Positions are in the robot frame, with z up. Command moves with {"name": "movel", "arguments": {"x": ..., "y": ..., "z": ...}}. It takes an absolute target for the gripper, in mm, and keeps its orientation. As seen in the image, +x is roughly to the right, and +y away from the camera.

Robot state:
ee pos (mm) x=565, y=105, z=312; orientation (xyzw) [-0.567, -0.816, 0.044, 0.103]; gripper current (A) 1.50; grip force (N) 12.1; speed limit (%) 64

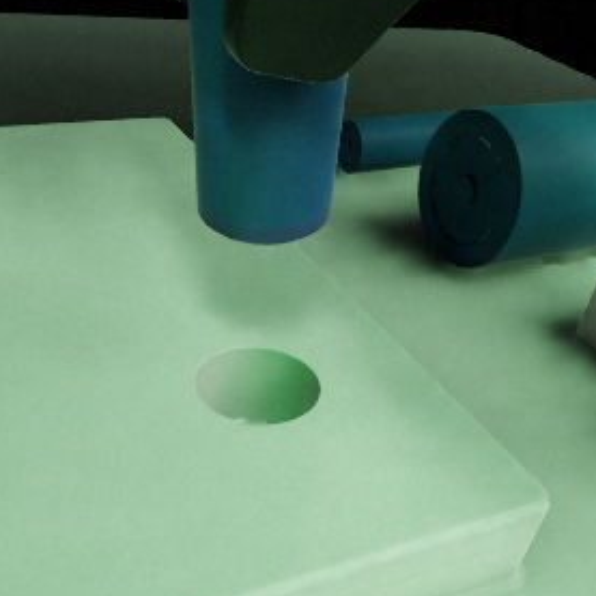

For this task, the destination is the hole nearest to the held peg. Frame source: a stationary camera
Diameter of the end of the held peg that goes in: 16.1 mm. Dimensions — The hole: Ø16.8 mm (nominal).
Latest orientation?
[-0.567, -0.816, 0.044, 0.103]
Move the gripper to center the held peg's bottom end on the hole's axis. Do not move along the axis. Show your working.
Now at x=565, y=105, z=312
Move by x=1, y=-5, z=0
x: 565 + 1 = 566
y: 105 - 5 = 100
z: 312 + 0 = 312
Answer: {"name": "movel", "arguments": {"x": 566, "y": 100, "z": 312}}
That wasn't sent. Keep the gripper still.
{"name": "movel", "arguments": {"x": 565, "y": 105, "z": 312}}
